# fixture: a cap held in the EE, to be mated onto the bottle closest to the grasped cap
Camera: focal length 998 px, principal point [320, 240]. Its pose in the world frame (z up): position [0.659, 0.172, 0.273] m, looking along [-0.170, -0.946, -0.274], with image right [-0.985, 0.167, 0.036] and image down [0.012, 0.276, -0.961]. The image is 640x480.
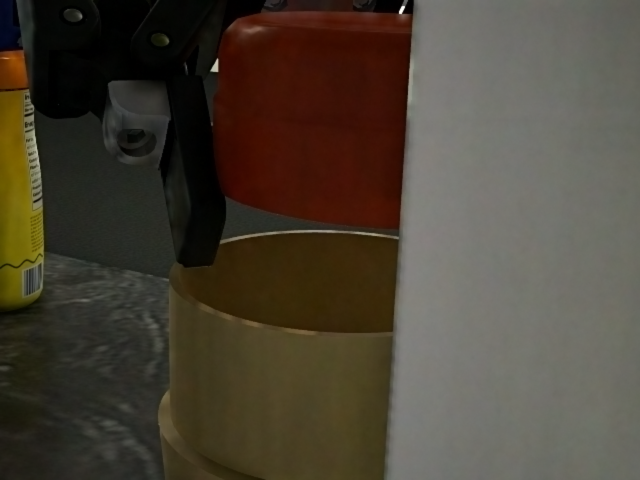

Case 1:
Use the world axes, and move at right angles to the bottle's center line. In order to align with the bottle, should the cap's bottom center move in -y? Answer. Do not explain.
No
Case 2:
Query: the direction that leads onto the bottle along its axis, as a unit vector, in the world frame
[0.00, 0.00, -1.00]
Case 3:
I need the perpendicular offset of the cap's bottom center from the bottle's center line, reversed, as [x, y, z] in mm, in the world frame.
[12.7, 10.8, 0.0]
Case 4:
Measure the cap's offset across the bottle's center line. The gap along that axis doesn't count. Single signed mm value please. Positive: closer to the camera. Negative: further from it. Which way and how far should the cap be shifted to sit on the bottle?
13
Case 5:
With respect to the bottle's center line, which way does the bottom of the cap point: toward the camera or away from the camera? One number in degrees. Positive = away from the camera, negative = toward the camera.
0
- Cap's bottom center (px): [387, 185]
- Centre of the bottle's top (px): [334, 274]
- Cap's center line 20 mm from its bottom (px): [392, 91]
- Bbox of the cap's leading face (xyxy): [212, 152, 566, 232]
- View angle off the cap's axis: 77°
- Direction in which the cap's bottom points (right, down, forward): [-0.04, 0.96, 0.27]
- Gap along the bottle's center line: 16 mm
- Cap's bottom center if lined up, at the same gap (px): [338, 197]
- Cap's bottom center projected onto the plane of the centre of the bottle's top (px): [383, 258]
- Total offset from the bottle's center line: 17 mm
